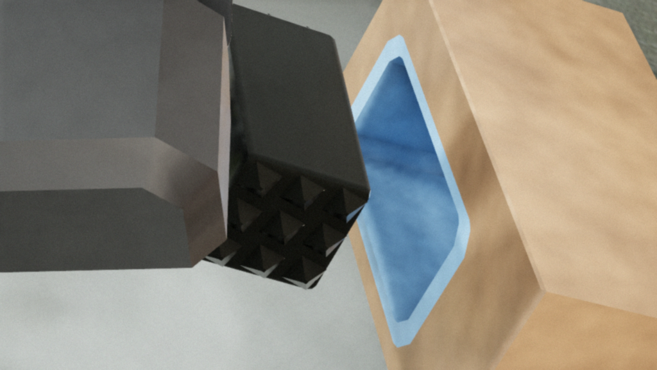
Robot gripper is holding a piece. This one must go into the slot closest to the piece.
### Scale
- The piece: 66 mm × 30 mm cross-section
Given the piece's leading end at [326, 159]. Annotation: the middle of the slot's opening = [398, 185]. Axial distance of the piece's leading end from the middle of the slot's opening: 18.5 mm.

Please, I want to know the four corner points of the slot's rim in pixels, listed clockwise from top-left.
[398, 46], [463, 230], [398, 334], [341, 146]

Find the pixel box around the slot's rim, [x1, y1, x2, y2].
[341, 46, 463, 334]

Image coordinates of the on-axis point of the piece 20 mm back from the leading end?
[246, 135]

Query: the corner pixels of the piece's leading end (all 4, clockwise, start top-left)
[336, 32], [375, 197], [315, 296], [283, 127]

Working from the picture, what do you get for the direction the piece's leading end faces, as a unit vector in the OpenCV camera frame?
[0.89, 0.27, 0.37]

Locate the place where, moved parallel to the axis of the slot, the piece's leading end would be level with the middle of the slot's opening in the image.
[397, 178]

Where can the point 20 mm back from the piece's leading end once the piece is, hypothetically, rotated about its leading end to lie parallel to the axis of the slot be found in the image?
[246, 139]

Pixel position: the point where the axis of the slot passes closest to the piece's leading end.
[326, 166]

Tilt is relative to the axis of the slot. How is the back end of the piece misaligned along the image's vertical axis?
Tilted up

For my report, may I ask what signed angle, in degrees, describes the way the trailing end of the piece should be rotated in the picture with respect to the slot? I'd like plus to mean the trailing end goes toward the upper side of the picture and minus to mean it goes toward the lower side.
-2°

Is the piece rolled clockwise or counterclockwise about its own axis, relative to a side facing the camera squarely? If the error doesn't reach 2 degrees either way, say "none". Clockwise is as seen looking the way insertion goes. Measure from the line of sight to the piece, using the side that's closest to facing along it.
Clockwise

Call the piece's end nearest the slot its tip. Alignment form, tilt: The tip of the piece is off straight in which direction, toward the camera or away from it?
The tip is off straight by 2° toward the camera.

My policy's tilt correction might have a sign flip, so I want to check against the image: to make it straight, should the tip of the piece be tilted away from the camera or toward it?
The tip should be tilted away from the camera.

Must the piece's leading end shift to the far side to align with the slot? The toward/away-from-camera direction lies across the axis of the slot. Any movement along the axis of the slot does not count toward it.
No

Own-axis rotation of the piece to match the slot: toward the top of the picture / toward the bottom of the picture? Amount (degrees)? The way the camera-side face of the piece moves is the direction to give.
0 degrees
